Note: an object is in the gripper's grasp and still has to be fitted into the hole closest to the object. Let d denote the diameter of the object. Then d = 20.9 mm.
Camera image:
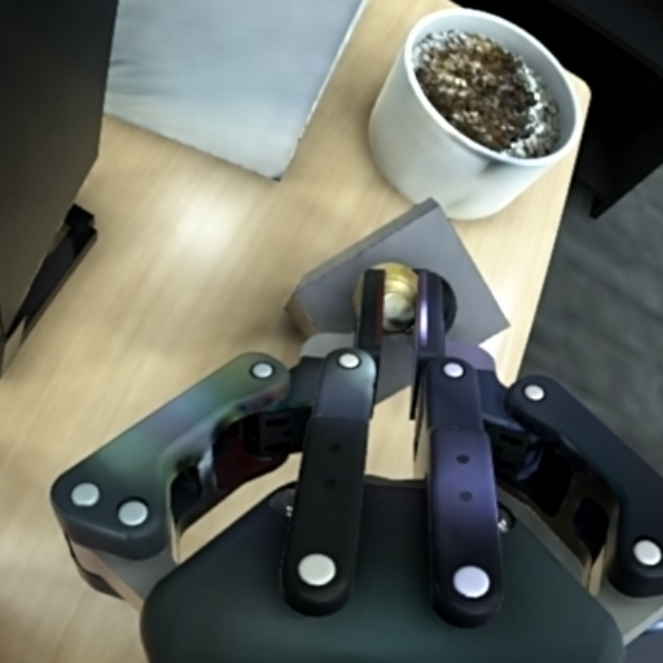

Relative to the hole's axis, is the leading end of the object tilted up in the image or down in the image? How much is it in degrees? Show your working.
Leading end at (389, 298)
20 mm back along its center line: (392, 307)
If it were straight, that would be at (390, 314)
The difference has a component of 7.1 px up in the image
At about 3.71 px/mm, that's 7.1 / 3.71 = 1.9 mm
Its tail end leans asin(1.9 / 20) = 5° that way, so its leading end points down in the image
Final answer: down, 5°
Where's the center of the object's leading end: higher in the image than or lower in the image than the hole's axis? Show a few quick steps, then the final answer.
Leading end at (389, 298), hole at (417, 307)
Gap along the axis ≈ 2.3 mm
Pushed straight in, it lands at (389, 297)
Its miss has a component of 10.6 px up in the image
Scale that way ≈ 3.32 px/mm
Offset = 10.6 / 3.32 = 3.2 mm
Final answer: higher
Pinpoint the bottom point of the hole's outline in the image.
(416, 346)
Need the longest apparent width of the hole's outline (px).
80 px
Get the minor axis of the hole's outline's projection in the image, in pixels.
77 px
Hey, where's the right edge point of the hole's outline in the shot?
(457, 308)
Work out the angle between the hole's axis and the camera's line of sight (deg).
13°
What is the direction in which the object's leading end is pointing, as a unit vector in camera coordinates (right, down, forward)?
[-0.01, -0.14, 0.99]
